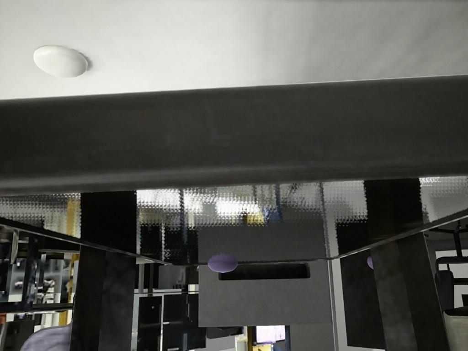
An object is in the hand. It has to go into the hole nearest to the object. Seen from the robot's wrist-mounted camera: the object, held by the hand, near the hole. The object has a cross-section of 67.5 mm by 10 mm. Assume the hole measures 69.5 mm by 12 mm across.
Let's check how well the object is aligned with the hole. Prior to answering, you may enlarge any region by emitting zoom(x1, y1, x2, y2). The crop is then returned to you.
zoom(170, 80, 400, 310)
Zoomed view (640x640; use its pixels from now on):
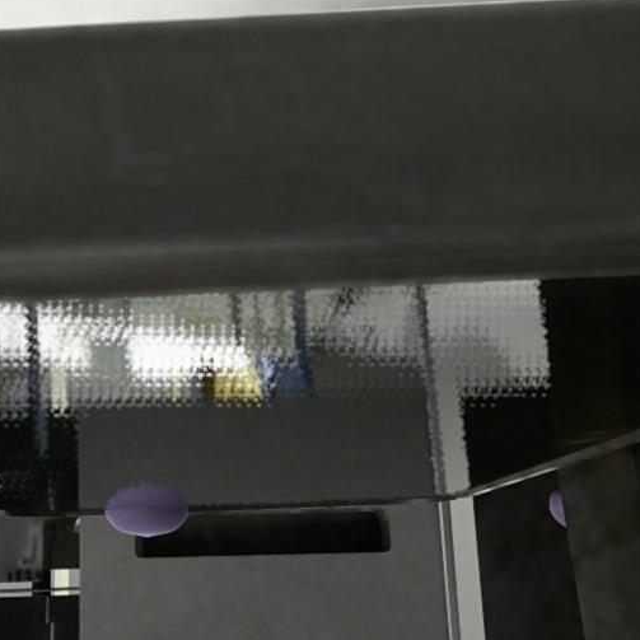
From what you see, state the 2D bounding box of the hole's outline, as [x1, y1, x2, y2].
[134, 506, 391, 558]
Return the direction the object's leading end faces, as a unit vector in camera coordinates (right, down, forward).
[0.05, 0.27, 0.96]
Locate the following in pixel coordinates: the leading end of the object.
(227, 478)
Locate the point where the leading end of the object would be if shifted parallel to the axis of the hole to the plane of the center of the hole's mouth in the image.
(239, 520)
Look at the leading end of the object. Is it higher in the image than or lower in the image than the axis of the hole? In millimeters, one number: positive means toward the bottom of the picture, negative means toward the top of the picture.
-3
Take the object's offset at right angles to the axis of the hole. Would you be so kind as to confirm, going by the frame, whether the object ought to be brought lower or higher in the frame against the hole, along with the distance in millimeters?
Lower, 3 mm
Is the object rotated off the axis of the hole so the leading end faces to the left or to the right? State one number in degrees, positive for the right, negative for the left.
-0.9
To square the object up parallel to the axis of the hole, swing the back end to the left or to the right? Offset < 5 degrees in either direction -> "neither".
neither
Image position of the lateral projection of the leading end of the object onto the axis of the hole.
(267, 500)
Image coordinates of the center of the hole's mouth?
(261, 532)
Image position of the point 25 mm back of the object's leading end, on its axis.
(225, 462)
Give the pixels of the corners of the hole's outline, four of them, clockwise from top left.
(134, 513), (388, 506), (391, 552), (135, 558)
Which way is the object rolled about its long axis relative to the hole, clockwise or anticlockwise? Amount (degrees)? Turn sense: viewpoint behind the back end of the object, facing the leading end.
0.6 degrees anticlockwise
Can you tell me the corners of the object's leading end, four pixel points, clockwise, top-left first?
(36, 453), (418, 439), (423, 504), (36, 518)
